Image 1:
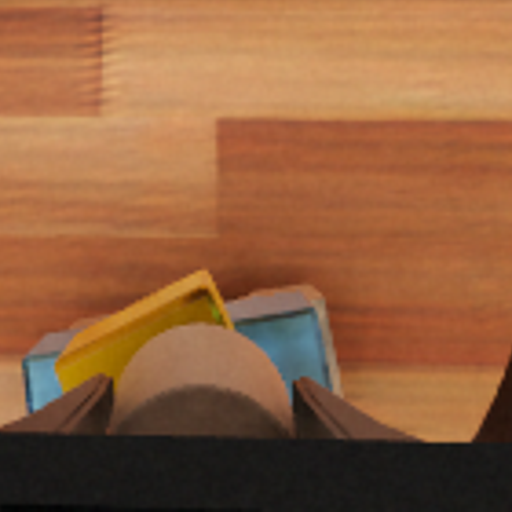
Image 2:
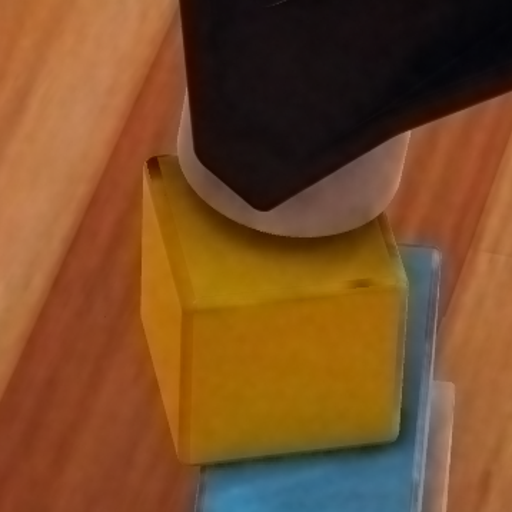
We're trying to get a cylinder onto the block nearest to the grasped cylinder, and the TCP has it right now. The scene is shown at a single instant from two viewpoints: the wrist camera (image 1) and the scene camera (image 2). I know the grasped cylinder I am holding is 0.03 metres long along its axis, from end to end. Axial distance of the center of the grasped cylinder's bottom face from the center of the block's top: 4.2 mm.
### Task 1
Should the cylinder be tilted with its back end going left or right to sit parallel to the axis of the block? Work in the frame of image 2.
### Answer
left
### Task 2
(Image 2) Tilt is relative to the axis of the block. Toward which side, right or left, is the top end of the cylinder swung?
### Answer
right
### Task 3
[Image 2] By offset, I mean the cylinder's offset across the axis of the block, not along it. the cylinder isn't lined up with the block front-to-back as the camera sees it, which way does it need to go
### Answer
forward, toward the camera
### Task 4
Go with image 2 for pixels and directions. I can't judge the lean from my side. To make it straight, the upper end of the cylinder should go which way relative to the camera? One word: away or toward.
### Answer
away
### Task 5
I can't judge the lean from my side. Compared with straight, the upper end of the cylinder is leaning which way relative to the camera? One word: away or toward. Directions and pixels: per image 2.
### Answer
toward
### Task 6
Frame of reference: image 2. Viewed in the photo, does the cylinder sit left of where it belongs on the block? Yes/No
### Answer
No
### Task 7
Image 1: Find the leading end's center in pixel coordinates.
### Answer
(201, 418)
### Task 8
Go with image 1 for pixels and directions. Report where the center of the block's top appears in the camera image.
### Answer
(166, 410)
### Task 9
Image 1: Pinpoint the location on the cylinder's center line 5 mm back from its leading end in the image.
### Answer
(201, 430)
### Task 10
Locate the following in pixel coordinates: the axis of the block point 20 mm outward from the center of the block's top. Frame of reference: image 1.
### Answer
(161, 443)
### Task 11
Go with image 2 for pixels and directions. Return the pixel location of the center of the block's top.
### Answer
(274, 215)
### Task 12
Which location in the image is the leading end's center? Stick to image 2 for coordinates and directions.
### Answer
(288, 162)
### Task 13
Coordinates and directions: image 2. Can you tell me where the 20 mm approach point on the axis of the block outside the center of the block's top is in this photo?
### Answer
(279, 97)
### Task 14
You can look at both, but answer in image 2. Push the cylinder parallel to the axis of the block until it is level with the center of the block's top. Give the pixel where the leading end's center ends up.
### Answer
(287, 186)
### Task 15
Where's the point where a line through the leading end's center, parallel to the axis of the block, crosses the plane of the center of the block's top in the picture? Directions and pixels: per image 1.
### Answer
(201, 412)
